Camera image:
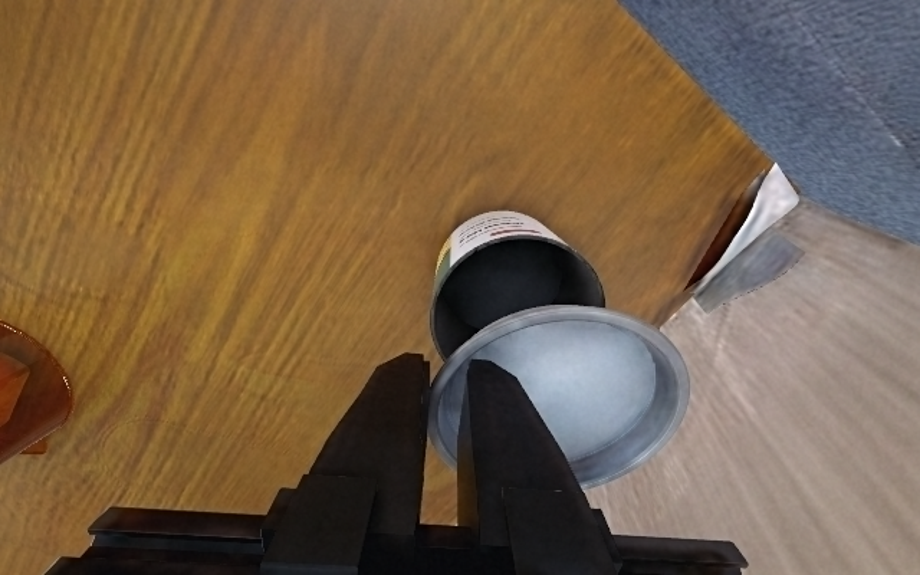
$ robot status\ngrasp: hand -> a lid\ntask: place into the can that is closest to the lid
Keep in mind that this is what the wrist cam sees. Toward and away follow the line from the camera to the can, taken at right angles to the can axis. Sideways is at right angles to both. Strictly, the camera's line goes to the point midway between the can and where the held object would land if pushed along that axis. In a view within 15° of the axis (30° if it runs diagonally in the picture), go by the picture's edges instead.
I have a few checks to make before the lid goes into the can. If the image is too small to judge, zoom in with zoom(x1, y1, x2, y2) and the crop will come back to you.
zoom(290, 185, 680, 575)
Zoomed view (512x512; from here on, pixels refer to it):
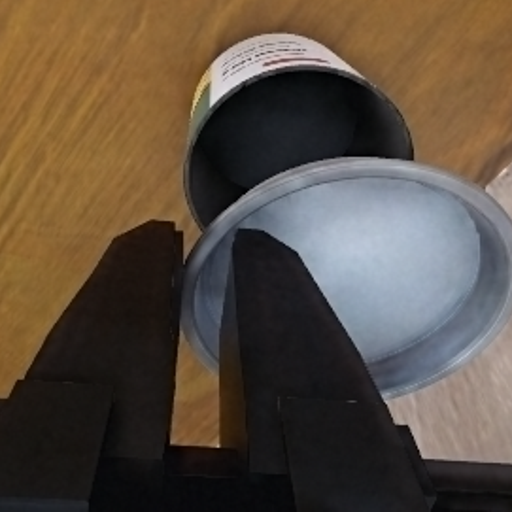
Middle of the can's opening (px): (298, 178)
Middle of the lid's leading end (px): (338, 274)
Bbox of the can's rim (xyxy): [188, 70, 409, 269]
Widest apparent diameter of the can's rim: 223 px
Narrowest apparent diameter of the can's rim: 197 px
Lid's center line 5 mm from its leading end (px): (343, 293)
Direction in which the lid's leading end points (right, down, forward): [-0.02, -0.48, 0.88]
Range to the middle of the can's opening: 13.0 cm
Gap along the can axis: 35.7 mm
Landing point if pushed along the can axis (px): (306, 193)

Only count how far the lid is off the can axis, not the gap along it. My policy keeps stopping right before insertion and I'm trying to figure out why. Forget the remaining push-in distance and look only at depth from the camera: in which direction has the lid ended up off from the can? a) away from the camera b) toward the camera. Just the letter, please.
a

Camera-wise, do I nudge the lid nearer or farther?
nearer

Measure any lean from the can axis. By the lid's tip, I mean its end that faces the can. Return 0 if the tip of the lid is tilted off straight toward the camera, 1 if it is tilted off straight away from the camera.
0

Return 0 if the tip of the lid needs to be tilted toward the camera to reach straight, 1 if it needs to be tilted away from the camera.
1
